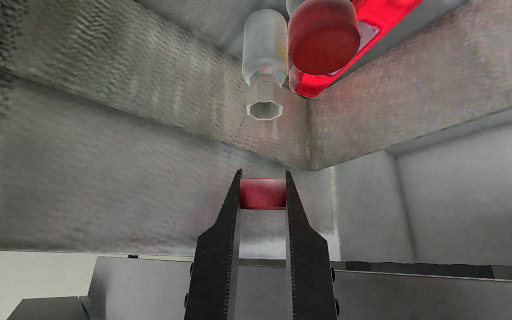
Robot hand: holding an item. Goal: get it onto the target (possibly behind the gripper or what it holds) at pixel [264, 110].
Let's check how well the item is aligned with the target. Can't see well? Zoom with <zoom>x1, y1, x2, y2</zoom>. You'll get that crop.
<zoom>170, 80, 320, 230</zoom>
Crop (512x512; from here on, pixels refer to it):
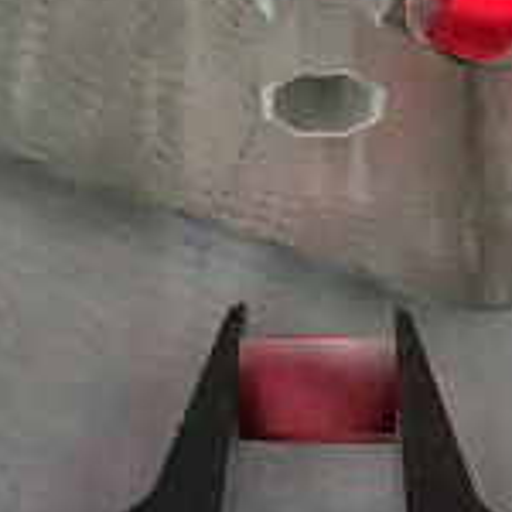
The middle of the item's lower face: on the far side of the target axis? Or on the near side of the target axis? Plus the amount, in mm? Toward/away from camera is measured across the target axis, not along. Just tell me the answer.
9.9 mm to the far side
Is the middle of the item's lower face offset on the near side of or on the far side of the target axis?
Far side
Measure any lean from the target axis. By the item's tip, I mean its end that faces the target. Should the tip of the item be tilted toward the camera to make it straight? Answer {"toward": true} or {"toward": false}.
{"toward": false}
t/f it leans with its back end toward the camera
false
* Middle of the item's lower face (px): [318, 341]
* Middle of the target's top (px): [321, 104]
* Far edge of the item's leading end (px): [318, 349]
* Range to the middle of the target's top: 11.5 cm
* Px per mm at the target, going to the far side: 4.2
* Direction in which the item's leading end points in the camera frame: [0.01, -0.98, 0.18]
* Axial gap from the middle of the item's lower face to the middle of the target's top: 30.8 mm
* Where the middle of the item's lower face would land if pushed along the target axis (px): [321, 143]
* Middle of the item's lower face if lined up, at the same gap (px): [318, 317]
